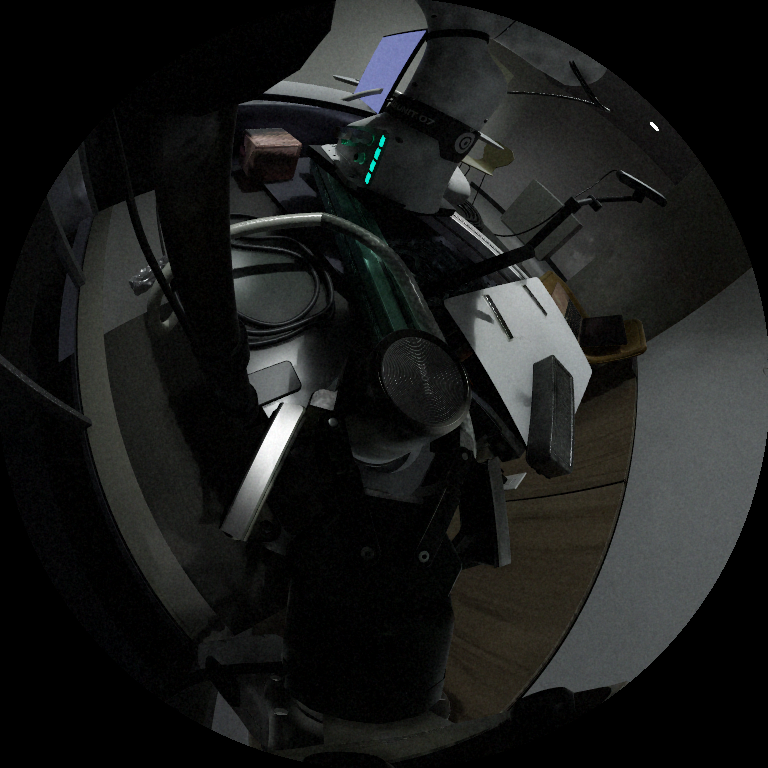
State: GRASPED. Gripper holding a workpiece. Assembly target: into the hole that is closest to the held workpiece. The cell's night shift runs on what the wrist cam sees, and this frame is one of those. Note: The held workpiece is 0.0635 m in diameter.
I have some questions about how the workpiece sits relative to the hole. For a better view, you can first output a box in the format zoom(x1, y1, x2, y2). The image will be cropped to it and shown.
zoom(280, 300, 490, 510)
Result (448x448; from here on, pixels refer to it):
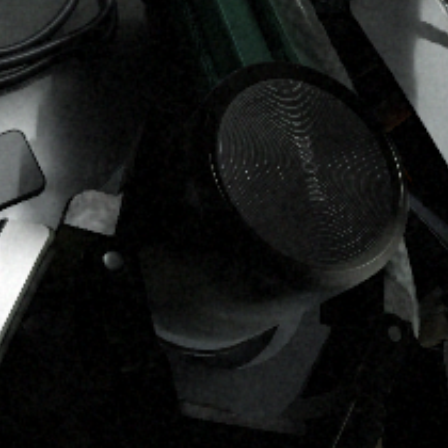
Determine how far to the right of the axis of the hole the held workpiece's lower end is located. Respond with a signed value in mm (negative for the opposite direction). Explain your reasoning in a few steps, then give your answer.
Leading end at (198, 258), hole at (225, 275)
Gap along the axis ≈ 13.8 mm
Pushed straight in, it lands at (184, 268)
Its miss has a component of 41.5 px left
Scale that way ≈ 2.69 px/mm
Offset = 41.5 / 2.69 = 15.4 mm
So: -15.4
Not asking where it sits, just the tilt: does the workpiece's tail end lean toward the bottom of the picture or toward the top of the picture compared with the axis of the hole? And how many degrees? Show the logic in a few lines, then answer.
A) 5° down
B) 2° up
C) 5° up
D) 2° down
Leading end at (198, 258)
50 mm back along its center line: (271, 198)
If it were straight, that would be at (271, 204)
The difference has a component of 6.5 px toward the top of the picture
At about 3.74 px/mm, that's 6.5 / 3.74 = 1.7 mm
Its tail end leans asin(1.7 / 50) = 2° that way, so its leading end points toward the bottom of the picture
So: B
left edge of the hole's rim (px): (134, 265)
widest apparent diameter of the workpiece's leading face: 195 px
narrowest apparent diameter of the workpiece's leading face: 173 px
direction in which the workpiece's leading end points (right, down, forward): [-0.40, 0.41, 0.82]
